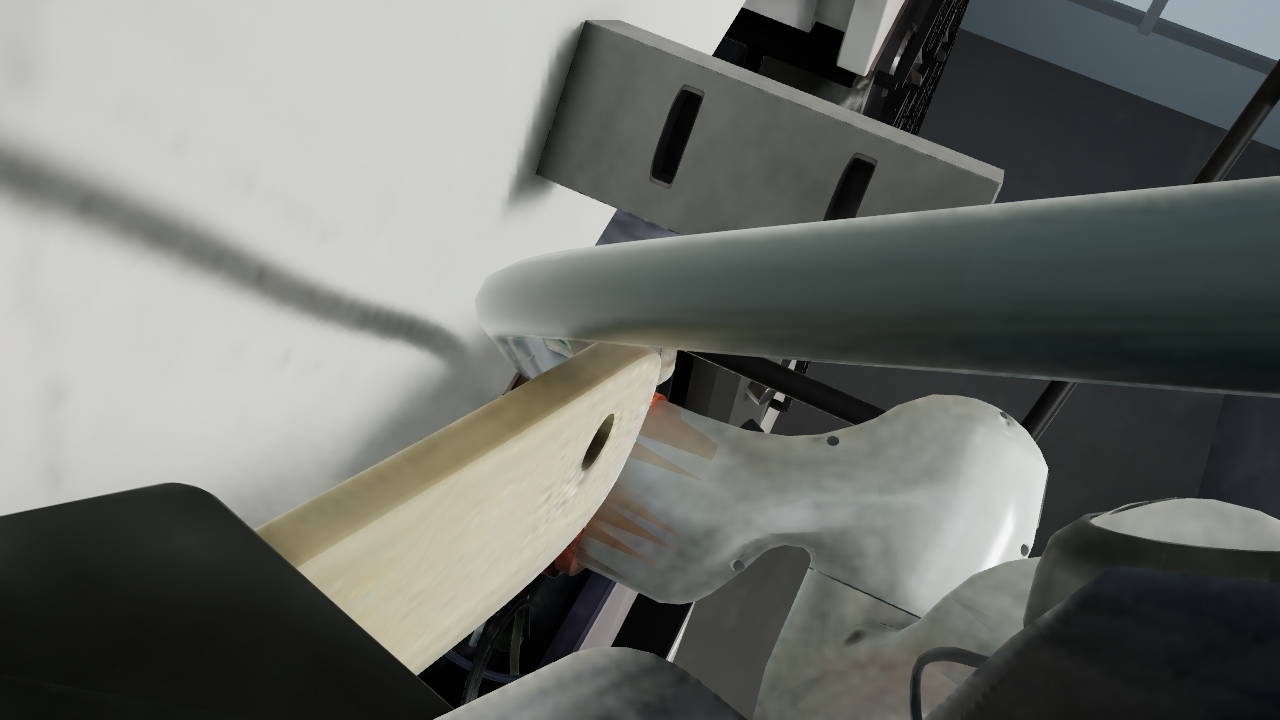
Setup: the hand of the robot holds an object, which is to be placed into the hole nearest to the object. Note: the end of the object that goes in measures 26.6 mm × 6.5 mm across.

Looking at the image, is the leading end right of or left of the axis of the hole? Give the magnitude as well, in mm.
0 mm
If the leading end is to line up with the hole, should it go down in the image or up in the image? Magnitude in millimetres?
3 mm down
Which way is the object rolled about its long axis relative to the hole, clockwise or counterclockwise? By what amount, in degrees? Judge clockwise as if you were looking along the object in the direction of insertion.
2 degrees clockwise
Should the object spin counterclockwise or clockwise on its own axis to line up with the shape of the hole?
counterclockwise
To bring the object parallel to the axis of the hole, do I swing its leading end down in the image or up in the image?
up
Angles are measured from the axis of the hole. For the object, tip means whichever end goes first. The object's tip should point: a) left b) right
a
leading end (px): (622, 417)
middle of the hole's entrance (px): (844, 204)
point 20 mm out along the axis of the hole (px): (835, 214)
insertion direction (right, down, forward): [0.27, -0.24, 0.93]
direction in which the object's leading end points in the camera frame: [0.35, -0.20, 0.91]
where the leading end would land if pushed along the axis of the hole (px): (846, 195)
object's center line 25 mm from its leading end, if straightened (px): (556, 483)
